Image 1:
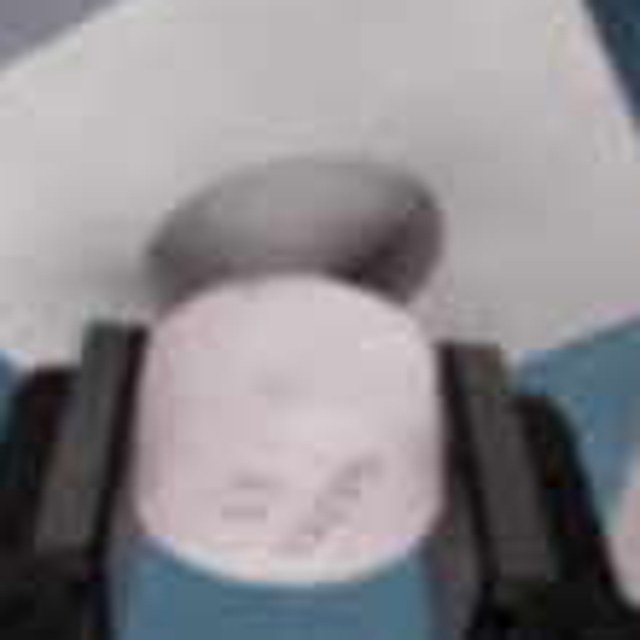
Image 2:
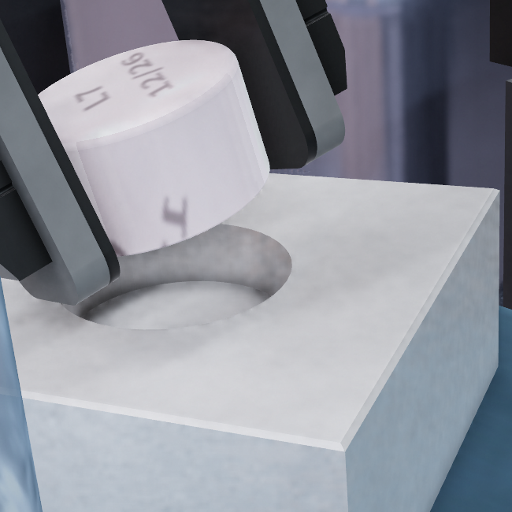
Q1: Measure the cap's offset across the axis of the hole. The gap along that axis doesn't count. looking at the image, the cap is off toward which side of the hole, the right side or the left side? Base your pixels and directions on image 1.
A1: the left side
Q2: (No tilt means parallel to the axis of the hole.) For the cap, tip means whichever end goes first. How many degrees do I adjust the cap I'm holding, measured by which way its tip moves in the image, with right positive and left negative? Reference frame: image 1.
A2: -9°
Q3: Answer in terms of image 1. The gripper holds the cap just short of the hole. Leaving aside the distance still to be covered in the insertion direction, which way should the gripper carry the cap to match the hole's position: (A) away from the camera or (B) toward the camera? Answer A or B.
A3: B
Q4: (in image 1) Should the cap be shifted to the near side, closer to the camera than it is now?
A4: Yes
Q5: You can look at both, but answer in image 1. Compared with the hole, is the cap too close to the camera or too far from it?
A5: Too far
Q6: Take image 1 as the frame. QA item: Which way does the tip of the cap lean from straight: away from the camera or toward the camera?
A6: The tip leans 7° away from the camera.
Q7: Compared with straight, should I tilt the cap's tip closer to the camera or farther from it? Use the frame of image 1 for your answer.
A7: Closer to the camera.
